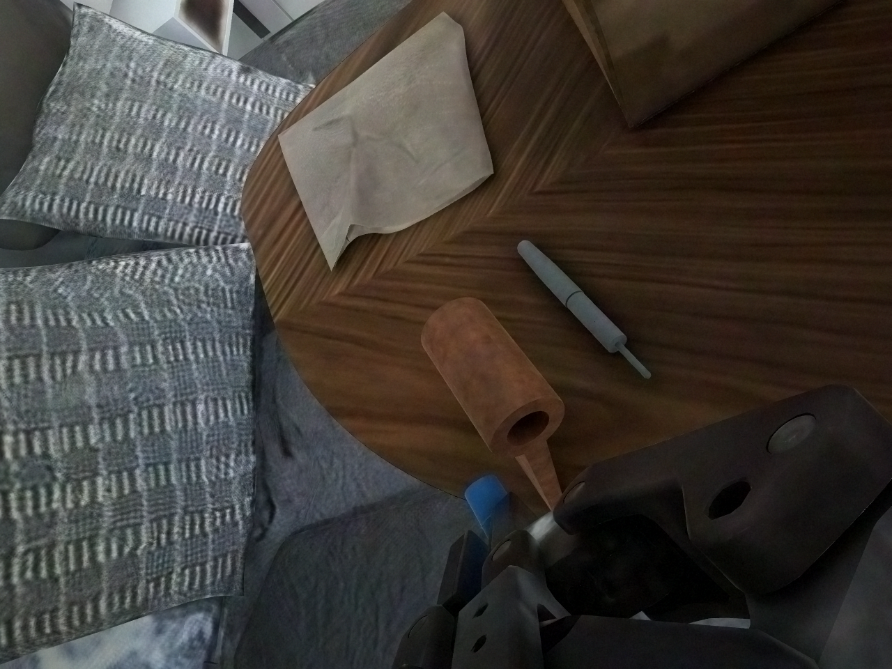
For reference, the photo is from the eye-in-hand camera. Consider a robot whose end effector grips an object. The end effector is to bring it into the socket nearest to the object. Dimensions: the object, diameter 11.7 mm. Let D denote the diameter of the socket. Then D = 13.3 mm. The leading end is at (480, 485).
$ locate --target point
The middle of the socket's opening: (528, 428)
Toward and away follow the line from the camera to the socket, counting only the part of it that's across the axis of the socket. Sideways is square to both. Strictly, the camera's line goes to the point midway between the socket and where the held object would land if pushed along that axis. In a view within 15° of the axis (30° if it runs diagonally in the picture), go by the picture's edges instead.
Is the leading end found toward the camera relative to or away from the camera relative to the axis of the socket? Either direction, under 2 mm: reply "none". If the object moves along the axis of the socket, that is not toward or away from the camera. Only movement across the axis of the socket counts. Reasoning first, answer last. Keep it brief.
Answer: Leading end at (480, 485), socket at (528, 428)
Gap along the axis ≈ 2.0 mm
Pushed straight in, it lands at (476, 480)
Its miss has a component of 14.2 px away from the camera
Scale that way ≈ 1.76 px/mm
Offset = 14.2 / 1.76 = 8.1 mm
Answer: away

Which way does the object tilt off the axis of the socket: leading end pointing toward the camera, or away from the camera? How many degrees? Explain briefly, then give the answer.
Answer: Leading end at (480, 485)
10 mm back along its center line: (498, 516)
If it were straight, that would be at (497, 514)
The difference has a component of 1.9 px away from the camera
At about 1.6 px/mm, that's 1.9 / 1.6 = 1.2 mm
Its tail end leans asin(1.2 / 10) = 7° that way, so its leading end points toward the camera
Answer: toward, 7 degrees
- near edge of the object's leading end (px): (475, 480)
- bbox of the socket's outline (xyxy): [507, 411, 549, 445]
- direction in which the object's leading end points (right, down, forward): [-0.47, -0.69, 0.55]
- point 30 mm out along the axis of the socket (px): (593, 518)
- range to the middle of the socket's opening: 17.5 cm
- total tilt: 7 degrees
